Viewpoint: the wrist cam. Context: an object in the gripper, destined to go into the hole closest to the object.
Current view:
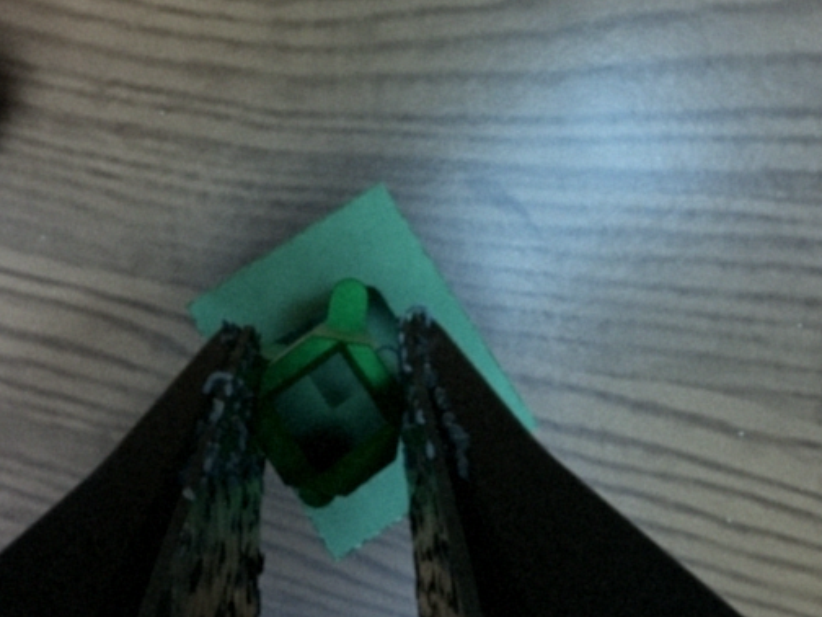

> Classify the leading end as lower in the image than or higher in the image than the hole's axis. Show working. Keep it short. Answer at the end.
Leading end at [338, 370], hole at [350, 379]
Gap along the axis ≈ 7.2 mm
Pushed straight in, it lands at [339, 364]
Its miss has a component of 15.1 px up in the image
Scale that way ≈ 5.15 px/mm
Offset = 15.1 / 5.15 = 2.9 mm
=> Higher

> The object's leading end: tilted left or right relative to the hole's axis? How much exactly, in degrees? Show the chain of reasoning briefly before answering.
Leading end at [338, 370]
30 mm back along its center line: [333, 394]
If it were straight, that would be at [331, 402]
The difference has a component of 1.1 px right
At about 6.88 px/mm, that's 1.1 / 6.88 = 0.2 mm
Its tail end leans asin(0.2 / 30) = 0° that way
=> 0°

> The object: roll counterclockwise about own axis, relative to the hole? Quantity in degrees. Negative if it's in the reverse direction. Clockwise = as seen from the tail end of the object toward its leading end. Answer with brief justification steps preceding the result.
Across its leading end, its midline runs from [300, 313] to [378, 428]
Matched to the hole, that would run from [303, 311] to [375, 430]
So it's rolled about 3° counterclockwise
=> +3

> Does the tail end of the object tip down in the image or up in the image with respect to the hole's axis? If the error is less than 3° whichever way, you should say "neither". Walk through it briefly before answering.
Leading end at [338, 370]
30 mm back along its center line: [333, 394]
If it were straight, that would be at [331, 402]
The difference has a component of 7.7 px up in the image
At about 7.15 px/mm, that's 7.7 / 7.15 = 1.1 mm
Its tail end leans asin(1.1 / 30) = 2° that way, so its leading end points down in the image
=> neither

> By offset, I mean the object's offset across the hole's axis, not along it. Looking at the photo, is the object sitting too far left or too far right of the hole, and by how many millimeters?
Too far left, 2.2 mm

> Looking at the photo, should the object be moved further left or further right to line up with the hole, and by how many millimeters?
Further right, 2.2 mm

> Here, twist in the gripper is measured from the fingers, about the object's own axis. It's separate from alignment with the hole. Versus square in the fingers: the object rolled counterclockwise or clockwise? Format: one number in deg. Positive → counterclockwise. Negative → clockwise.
+32

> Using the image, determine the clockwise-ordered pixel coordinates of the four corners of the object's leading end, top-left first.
[244, 353], [354, 274], [433, 387], [321, 470]

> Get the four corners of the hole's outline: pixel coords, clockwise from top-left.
[252, 356], [372, 279], [450, 403], [327, 484]

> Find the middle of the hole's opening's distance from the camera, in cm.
13.8 cm

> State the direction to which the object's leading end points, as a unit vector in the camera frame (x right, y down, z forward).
[0.02, 0.17, 0.98]

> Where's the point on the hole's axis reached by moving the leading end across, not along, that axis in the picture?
[350, 386]
